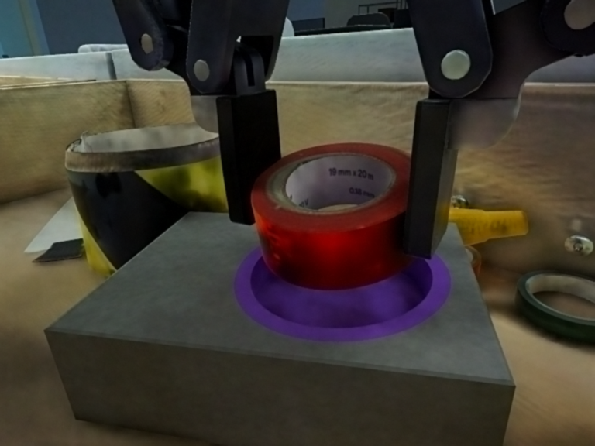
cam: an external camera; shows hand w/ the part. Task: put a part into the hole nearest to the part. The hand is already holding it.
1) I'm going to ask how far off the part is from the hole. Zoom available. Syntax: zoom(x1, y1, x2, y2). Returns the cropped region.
zoom(180, 110, 490, 420)
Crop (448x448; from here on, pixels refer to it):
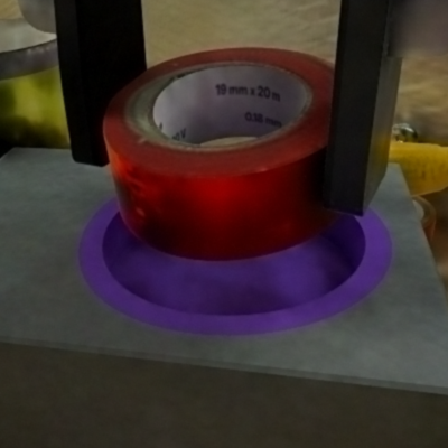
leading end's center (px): (233,177)
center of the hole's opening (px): (228,231)
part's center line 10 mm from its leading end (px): (228,136)
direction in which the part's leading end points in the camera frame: [0.14, 0.83, 0.54]
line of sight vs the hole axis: 60 deg
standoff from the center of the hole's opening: 11 mm
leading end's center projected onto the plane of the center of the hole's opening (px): (233,221)
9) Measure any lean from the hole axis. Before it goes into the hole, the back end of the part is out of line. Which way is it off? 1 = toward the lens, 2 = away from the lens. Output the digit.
1
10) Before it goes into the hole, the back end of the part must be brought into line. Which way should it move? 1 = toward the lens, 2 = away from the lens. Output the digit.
2
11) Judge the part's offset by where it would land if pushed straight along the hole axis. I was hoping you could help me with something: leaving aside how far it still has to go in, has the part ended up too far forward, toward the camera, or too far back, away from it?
back
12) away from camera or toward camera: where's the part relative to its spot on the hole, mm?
away from camera, 4 mm
